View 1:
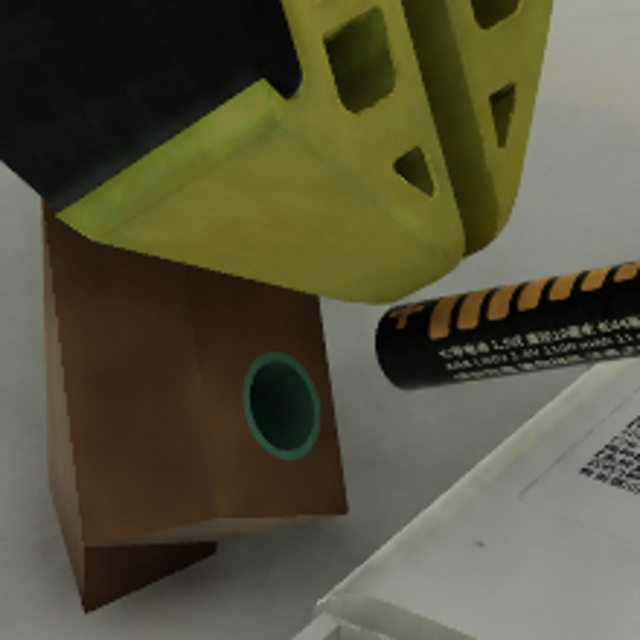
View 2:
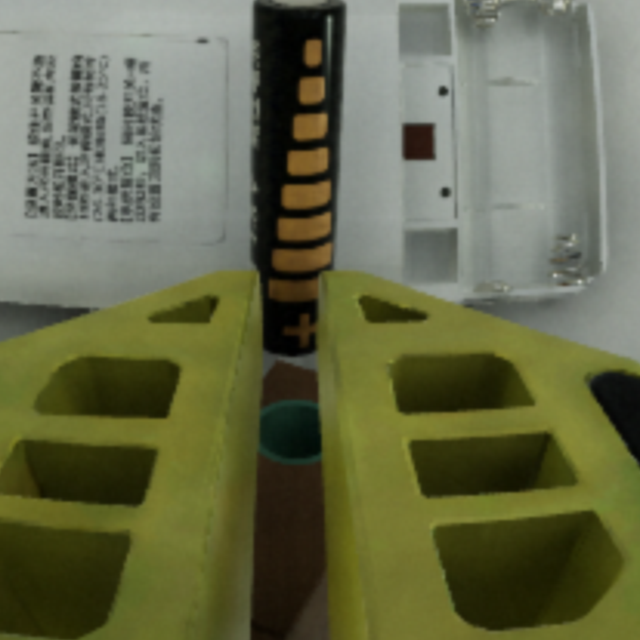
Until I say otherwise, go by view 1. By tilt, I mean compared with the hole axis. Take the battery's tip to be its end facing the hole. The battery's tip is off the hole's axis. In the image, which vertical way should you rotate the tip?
Down
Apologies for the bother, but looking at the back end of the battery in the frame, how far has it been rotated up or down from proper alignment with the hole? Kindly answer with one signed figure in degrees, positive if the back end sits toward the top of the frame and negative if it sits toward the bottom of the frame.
-4°
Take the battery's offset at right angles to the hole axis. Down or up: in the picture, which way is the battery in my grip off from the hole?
up
